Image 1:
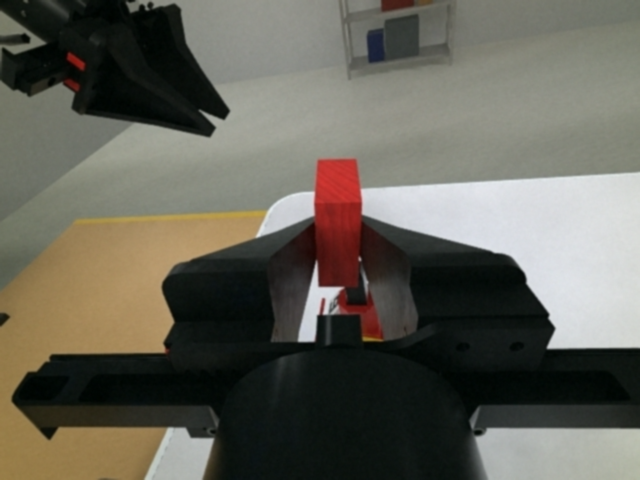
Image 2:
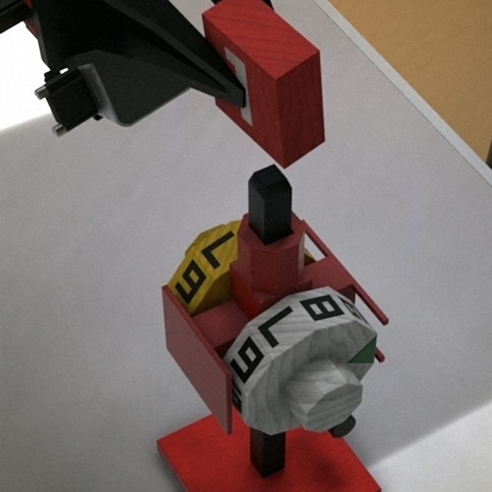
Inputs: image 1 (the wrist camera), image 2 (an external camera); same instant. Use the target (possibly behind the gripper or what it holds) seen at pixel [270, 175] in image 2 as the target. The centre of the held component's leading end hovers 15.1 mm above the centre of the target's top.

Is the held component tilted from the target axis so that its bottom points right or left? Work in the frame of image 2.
Right
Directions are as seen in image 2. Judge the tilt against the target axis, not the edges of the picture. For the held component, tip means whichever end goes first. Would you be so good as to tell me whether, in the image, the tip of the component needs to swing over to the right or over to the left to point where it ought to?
It needs to swing 4° over to the left.
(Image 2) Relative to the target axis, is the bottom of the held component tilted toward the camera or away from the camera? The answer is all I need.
Away
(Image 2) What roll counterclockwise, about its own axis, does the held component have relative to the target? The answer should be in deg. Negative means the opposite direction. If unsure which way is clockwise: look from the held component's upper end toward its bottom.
13
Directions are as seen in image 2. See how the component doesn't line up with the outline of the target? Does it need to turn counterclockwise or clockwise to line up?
clockwise
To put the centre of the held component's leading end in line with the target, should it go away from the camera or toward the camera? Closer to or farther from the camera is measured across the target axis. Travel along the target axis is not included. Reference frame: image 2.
Toward
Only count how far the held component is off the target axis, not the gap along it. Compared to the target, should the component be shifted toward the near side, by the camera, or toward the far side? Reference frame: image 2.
Toward the near side, 11.4 mm.
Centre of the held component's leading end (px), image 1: (337, 260)
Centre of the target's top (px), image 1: (353, 265)
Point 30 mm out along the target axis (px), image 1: (346, 225)
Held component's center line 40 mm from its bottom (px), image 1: (337, 194)
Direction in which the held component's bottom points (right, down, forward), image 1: [0.03, 0.79, 0.62]
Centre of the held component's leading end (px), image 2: (269, 123)
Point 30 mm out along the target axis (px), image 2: (270, 113)
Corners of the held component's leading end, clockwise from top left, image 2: (215, 105), (255, 78), (325, 141), (284, 170)
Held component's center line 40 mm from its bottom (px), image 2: (261, 47)
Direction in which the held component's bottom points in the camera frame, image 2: [0.08, 0.56, 0.82]
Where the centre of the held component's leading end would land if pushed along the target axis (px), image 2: (269, 153)
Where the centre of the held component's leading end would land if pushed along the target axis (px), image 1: (341, 278)
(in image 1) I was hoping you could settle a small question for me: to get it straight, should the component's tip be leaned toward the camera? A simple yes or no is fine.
No
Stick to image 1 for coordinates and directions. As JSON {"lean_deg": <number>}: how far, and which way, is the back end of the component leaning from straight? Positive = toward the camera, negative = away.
{"lean_deg": -3}
